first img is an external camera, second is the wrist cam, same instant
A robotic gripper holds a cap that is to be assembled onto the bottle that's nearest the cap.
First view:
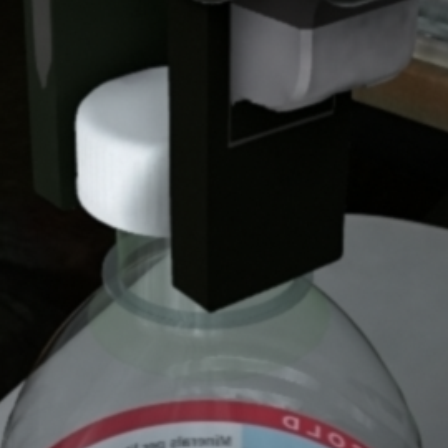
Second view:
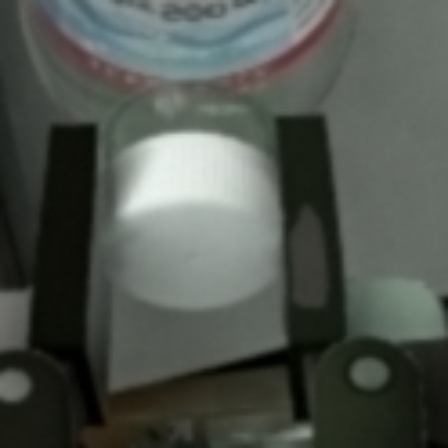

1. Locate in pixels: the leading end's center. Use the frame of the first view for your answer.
(183, 184)

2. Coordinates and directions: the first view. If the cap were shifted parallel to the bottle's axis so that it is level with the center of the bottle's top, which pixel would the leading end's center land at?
(185, 271)

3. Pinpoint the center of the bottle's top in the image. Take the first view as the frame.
(207, 263)

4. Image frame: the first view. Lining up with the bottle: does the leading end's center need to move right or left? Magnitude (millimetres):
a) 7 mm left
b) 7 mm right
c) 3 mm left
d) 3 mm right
d

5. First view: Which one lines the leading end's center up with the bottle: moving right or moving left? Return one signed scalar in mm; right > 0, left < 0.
3

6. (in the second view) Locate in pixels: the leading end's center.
(192, 197)

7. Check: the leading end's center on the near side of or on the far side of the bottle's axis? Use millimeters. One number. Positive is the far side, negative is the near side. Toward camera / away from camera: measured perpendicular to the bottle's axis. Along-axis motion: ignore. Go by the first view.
-2

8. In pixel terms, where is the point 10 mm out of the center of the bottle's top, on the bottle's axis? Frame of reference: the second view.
(191, 197)

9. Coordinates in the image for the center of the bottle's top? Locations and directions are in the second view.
(190, 149)

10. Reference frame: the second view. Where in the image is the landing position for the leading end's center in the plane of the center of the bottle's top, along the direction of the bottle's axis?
(190, 134)

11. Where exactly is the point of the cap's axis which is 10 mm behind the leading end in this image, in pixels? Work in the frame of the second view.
(192, 252)

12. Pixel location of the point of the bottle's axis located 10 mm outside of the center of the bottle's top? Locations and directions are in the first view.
(206, 197)

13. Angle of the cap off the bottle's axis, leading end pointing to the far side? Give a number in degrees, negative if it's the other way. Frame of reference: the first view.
1
